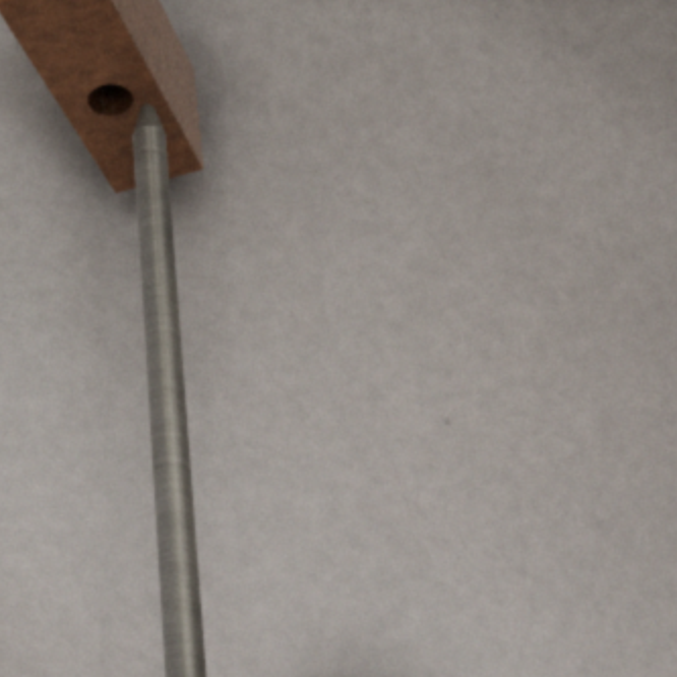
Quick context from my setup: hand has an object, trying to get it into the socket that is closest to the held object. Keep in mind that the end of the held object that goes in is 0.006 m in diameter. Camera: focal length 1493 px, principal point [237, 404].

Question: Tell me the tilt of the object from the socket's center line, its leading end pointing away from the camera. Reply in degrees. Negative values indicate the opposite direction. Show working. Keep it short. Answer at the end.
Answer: Leading end at [147, 108]
50 mm back along its center line: [162, 332]
If it were straight, that would be at [164, 334]
The difference has a component of 2.8 px towards the camera
At about 3.27 px/mm, that's 2.8 / 3.27 = 0.9 mm
Its tail end leans asin(0.9 / 50) = 1° that way, so its leading end points away from the camera
Answer: 1
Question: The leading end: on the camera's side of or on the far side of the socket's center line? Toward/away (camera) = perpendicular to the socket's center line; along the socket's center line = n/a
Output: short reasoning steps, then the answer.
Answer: Leading end at [147, 108], socket at [110, 100]
Gap along the axis ≈ 4.0 mm
Pushed straight in, it lands at [146, 91]
Its miss has a component of 6.7 px towards the camera
Scale that way ≈ 3.68 px/mm
Offset = 6.7 / 3.68 = 1.8 mm
Answer: camera's side
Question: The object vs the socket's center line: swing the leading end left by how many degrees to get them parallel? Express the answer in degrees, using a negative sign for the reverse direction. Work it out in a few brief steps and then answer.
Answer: Leading end at [147, 108]
50 mm back along its center line: [162, 332]
If it were straight, that would be at [164, 334]
The difference has a component of 1.4 px left
At about 5.98 px/mm, that's 1.4 / 5.98 = 0.2 mm
Its tail end leans asin(0.2 / 50) = 0° that way
Answer: 0
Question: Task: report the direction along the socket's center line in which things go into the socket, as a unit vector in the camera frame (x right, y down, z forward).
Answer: [-0.09, -0.86, 0.50]
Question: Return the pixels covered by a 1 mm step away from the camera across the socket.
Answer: 3.7
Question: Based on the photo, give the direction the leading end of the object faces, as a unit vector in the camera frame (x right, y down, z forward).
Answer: [-0.08, -0.85, 0.52]
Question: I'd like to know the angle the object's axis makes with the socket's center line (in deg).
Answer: 1
